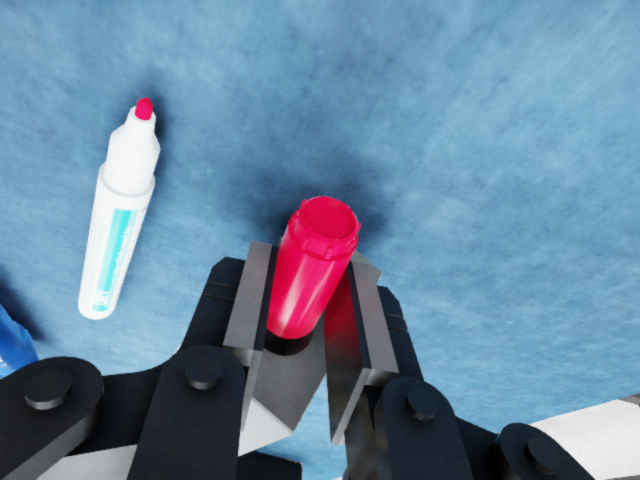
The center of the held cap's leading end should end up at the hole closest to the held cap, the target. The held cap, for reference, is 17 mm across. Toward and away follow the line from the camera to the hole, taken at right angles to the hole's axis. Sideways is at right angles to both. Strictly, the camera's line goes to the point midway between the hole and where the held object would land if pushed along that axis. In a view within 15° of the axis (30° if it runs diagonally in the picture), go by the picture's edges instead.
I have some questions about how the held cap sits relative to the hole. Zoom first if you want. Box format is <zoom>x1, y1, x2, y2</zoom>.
<zoom>200, 160, 500, 460</zoom>
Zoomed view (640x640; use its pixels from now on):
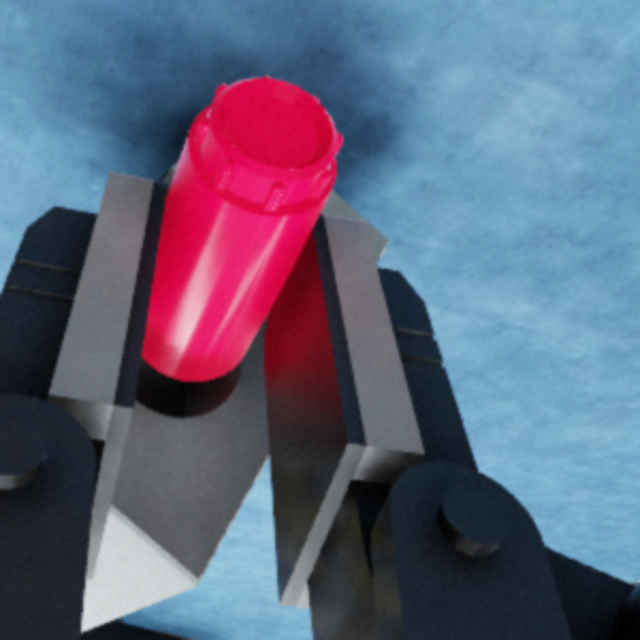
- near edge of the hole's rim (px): (123,388)
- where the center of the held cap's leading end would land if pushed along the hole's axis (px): (182,333)
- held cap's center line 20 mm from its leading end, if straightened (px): (261,262)
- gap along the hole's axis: 2.5 mm
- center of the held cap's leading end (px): (189,326)
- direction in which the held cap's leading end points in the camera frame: [-0.26, 0.60, 0.76]
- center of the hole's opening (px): (175,341)
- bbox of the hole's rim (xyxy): [102, 271, 242, 418]
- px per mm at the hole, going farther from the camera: 6.1
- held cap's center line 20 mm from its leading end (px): (222,249)
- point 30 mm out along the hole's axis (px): (286,242)

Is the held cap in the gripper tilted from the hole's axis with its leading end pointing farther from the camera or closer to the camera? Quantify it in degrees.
8 degrees farther

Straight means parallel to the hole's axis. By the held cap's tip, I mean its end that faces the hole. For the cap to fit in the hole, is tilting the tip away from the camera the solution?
No

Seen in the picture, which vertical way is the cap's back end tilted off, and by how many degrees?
Up, 12°

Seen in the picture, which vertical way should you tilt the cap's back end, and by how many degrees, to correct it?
Down, 12°

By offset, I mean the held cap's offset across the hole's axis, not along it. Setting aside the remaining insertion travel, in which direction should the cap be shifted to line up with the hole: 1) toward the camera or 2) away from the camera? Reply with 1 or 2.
1
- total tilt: 15 degrees
